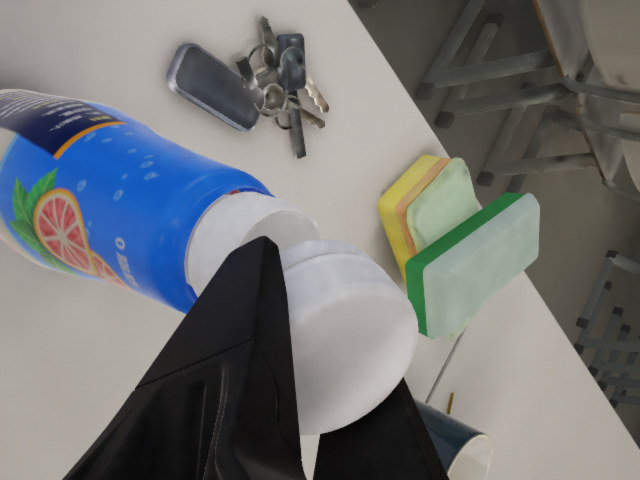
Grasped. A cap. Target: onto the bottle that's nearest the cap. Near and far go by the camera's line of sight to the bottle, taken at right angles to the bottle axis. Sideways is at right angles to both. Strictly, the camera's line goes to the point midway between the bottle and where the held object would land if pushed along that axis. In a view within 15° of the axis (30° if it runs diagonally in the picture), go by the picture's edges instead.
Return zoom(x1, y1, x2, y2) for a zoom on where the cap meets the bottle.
zoom(110, 110, 430, 430)
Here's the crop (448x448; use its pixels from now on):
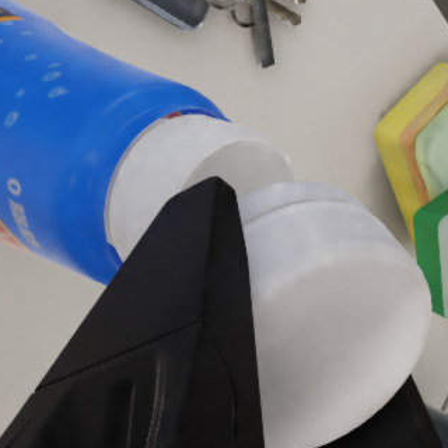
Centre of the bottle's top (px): [238, 222]
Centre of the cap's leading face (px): [269, 284]
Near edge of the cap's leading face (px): [178, 241]
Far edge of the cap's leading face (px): [345, 320]
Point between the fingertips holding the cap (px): [271, 252]
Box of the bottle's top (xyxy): [166, 137, 301, 306]
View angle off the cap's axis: 44°
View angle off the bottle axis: 44°
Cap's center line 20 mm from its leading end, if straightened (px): [357, 326]
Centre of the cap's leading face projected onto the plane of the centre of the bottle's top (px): [211, 257]
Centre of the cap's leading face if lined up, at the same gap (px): [297, 246]
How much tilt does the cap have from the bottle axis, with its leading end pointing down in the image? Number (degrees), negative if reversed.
-19
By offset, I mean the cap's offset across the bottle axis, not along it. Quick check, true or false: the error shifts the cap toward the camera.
True
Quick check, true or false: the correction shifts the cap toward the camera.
False
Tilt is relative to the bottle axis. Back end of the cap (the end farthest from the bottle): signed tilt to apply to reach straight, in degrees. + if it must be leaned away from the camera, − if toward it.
7°
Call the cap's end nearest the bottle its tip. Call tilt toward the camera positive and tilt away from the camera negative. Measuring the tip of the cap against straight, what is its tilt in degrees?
-7°
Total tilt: 20°
